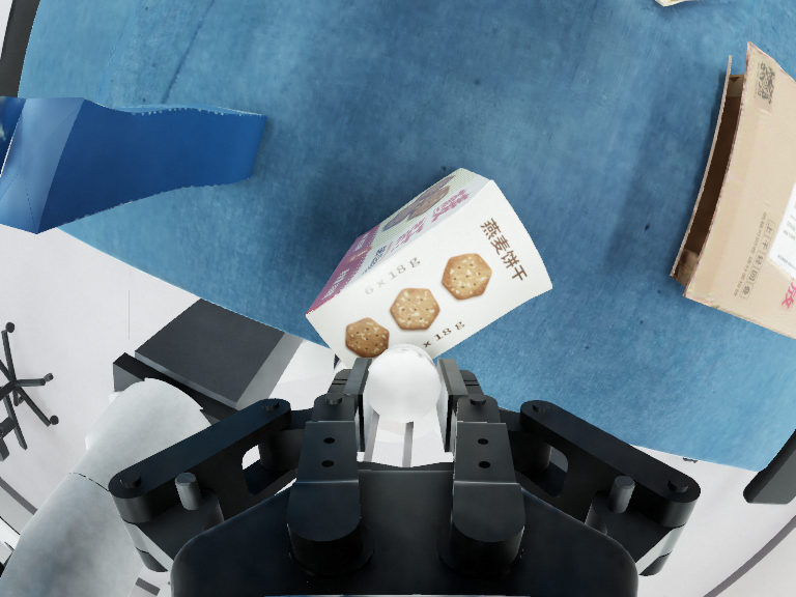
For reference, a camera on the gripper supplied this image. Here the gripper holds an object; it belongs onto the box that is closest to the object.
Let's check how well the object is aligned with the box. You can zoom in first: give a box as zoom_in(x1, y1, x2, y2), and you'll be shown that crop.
zoom_in(230, 190, 490, 450)
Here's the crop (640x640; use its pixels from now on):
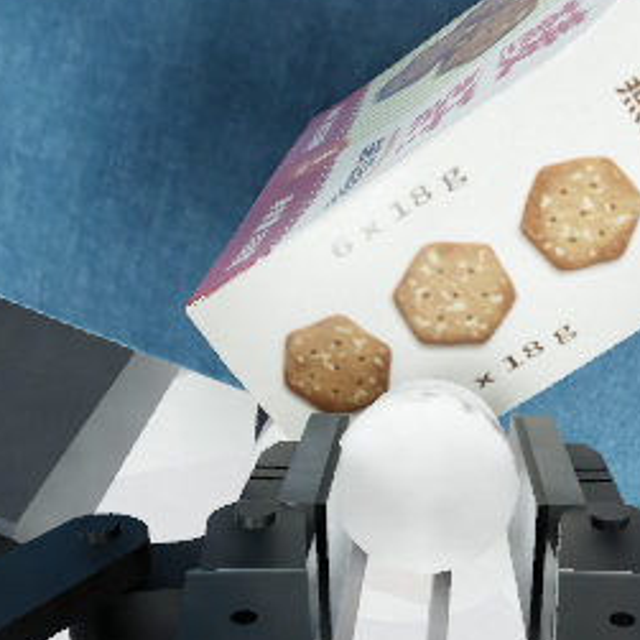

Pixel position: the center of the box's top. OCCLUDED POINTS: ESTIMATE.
[420, 319]

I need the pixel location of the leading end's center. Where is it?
[430, 452]

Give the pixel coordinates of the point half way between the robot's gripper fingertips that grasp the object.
[431, 485]

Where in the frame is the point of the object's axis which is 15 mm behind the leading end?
[426, 476]

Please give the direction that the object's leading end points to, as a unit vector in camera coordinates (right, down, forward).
[0.06, -0.05, 1.00]

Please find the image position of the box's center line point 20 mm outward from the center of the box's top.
[411, 377]

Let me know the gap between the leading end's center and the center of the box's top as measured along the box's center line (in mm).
8

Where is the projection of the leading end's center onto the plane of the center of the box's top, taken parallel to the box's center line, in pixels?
[432, 426]

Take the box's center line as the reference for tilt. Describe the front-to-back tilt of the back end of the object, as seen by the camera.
Leaning toward the camera

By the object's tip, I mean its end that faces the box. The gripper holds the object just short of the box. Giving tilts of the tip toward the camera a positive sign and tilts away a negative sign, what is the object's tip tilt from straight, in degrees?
-19°

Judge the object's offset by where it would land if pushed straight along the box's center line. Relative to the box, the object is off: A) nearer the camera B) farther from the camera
B
